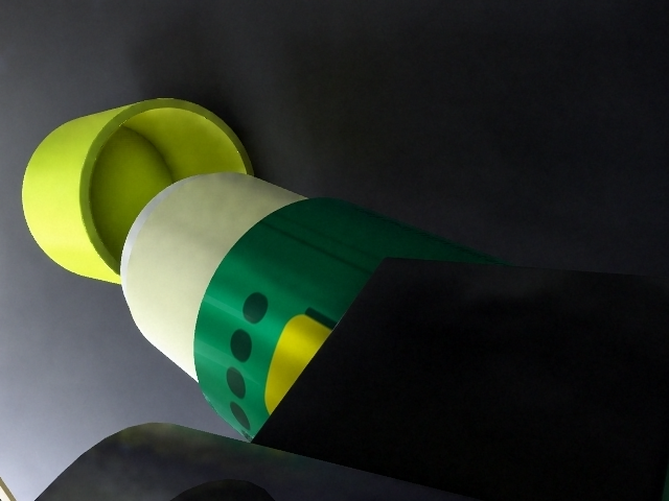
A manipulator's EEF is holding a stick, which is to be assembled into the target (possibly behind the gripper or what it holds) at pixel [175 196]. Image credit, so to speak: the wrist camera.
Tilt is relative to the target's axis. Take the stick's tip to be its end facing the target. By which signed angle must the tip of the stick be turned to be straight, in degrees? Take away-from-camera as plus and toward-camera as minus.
+2°

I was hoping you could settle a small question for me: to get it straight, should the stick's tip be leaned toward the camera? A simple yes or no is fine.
No

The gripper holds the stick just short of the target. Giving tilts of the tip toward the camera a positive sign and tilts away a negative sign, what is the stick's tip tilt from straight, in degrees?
+2°

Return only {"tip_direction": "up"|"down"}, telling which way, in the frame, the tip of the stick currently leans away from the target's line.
{"tip_direction": "up"}

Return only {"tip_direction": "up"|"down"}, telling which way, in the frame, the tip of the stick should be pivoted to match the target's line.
{"tip_direction": "down"}

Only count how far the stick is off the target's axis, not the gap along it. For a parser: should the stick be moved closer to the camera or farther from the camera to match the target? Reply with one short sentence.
It should be moved farther from the camera.

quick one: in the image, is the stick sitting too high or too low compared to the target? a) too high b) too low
b
